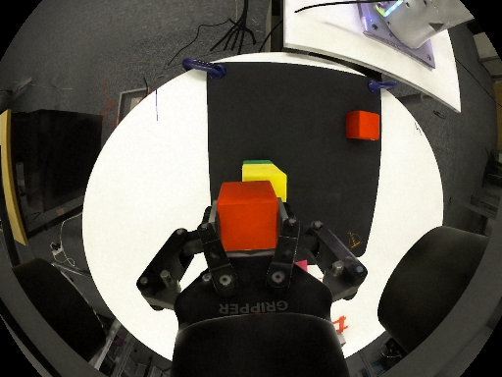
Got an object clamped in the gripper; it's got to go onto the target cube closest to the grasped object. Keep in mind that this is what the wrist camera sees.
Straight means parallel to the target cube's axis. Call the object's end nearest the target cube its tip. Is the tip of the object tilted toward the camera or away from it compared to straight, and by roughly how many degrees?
Toward the camera, 8°
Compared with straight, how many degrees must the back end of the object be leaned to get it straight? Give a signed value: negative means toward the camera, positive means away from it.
-8°
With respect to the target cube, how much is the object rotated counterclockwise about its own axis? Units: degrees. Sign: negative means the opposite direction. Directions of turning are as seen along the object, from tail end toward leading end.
1
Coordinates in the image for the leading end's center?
[247, 202]
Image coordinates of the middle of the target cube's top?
[265, 196]
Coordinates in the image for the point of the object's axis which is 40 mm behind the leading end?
[248, 222]
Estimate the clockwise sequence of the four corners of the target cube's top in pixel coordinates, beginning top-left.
[242, 176], [286, 174], [285, 215], [244, 217]
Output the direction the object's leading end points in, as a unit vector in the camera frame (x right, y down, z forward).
[-0.04, -0.36, 0.93]
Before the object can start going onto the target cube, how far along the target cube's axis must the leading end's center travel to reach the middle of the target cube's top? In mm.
Unclear from this far: about 3 to 26 mm. A closer look would help.
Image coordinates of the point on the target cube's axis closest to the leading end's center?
[266, 199]
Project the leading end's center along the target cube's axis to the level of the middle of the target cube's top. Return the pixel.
[247, 199]
